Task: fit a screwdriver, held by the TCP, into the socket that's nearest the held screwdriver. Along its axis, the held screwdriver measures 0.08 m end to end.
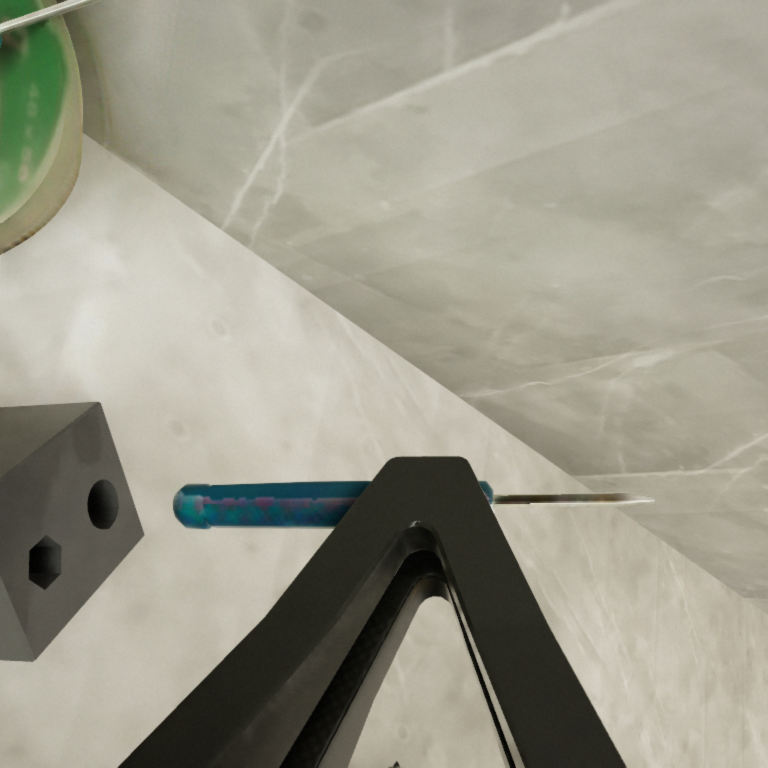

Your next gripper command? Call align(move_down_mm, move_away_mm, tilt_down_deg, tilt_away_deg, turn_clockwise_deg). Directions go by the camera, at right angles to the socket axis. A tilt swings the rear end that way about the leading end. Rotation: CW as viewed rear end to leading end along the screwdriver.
align(-0.4, 0.1, 0, -5, 0)
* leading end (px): (177, 506)
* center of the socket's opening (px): (103, 504)
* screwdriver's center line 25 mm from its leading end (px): (314, 504)
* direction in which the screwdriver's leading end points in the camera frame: [-0.98, 0.04, 0.20]
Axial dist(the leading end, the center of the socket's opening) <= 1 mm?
no
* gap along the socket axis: 15.3 mm
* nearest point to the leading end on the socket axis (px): (178, 503)
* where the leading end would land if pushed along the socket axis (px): (102, 507)
